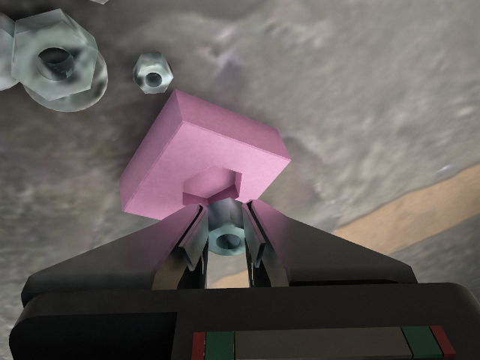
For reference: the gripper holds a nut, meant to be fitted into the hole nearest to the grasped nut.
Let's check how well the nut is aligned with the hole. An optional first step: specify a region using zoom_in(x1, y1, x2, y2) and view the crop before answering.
zoom_in(120, 120, 270, 270)
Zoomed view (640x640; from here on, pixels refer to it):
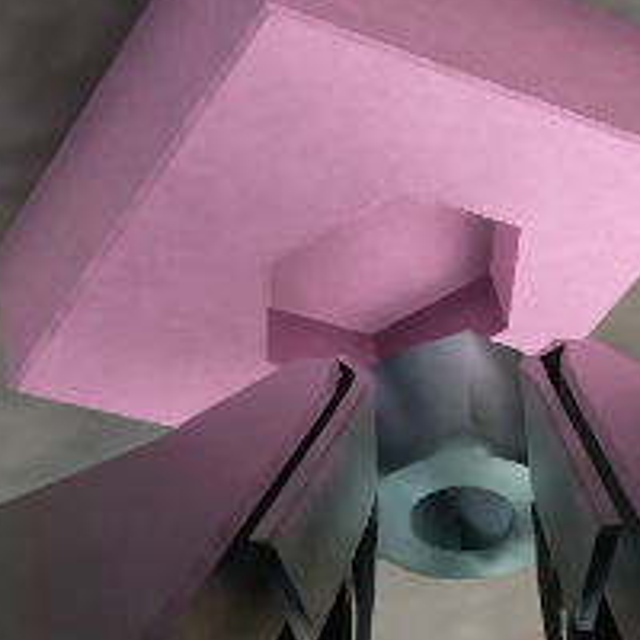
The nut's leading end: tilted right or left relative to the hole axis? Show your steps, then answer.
Leading end at (459, 403)
10 mm back along its center line: (462, 508)
If it were straight, that would be at (489, 506)
The difference has a component of 26.5 px left
At about 13.71 px/mm, that's 26.5 / 13.71 = 1.9 mm
Its rear end leans asin(1.9 / 10) = 11° that way, so its leading end points right
So: right
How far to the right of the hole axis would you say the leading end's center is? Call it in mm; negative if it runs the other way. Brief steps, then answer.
Leading end at (459, 403), hole at (392, 295)
Gap along the axis ≈ 11.8 mm
Pushed straight in, it lands at (428, 293)
Its miss has a component of 35.2 px right
Scale that way ≈ 12.5 px/mm
Offset = 35.2 / 12.5 = 2.8 mm
So: 2.8
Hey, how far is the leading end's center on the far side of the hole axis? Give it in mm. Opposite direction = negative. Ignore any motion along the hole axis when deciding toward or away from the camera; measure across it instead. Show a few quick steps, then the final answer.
Leading end at (459, 403), hole at (392, 295)
Gap along the axis ≈ 11.8 mm
Pushed straight in, it lands at (428, 293)
Its miss has a component of 7.1 px to the far side
Scale that way ≈ 8.32 px/mm
Offset = 7.1 / 8.32 = 0.9 mm
So: 0.9
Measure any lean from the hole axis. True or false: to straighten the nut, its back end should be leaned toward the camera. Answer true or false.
false
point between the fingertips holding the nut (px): (462, 447)
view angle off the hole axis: 48°
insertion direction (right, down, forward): [-0.23, -0.70, 0.67]
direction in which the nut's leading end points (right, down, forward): [-0.04, -0.72, 0.70]
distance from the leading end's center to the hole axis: 2.9 mm
